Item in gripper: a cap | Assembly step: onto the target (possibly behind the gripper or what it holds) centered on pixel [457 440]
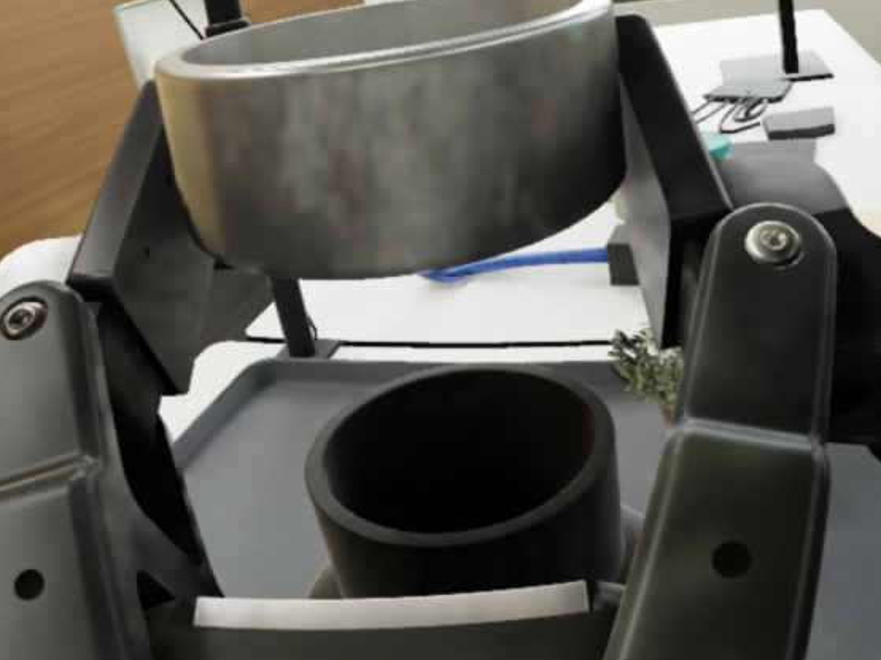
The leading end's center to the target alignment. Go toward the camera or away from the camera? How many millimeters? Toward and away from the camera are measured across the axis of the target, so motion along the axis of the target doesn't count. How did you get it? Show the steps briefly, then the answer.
Leading end at (406, 190), target at (457, 440)
Gap along the axis ≈ 44.0 mm
Pushed straight on, it lands at (459, 463)
Its miss has a component of 22.9 px toward the camera
Scale that way ≈ 3.8 px/mm
Offset = 22.9 / 3.8 = 6.0 mm
Answer: 6.0 mm away

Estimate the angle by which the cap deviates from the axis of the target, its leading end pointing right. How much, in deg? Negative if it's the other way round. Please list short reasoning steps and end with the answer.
Leading end at (406, 190)
20 mm back along its center line: (383, 36)
If it were straight, that would be at (378, 37)
The difference has a component of 4.9 px right
At about 8.13 px/mm, that's 4.9 / 8.13 = 0.6 mm
Its upper end leans asin(0.6 / 20) = 2° that way, so its leading end points left
Answer: -2

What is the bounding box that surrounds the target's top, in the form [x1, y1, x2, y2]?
[304, 360, 616, 547]

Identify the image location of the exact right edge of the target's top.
(610, 407)
